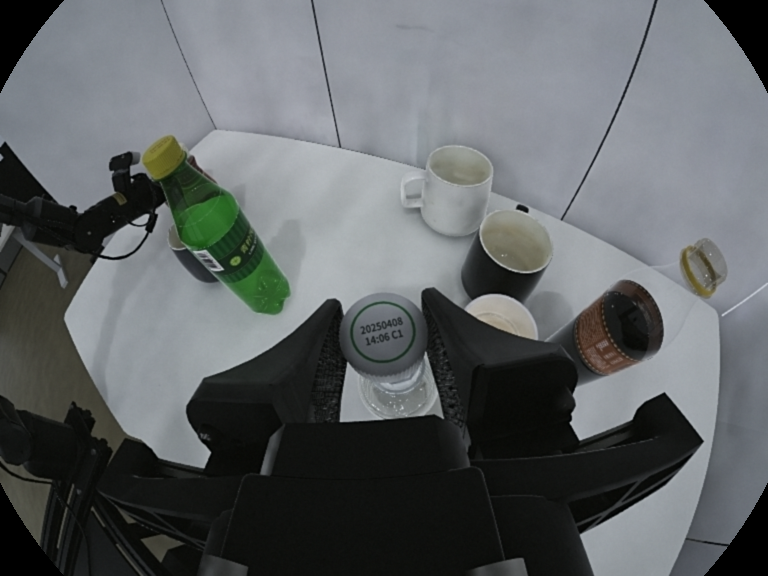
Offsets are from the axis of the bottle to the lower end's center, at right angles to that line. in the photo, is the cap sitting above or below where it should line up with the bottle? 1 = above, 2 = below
2
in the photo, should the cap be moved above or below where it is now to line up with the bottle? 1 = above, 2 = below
1
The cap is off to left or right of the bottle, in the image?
Left
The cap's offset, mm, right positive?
-2.8 mm
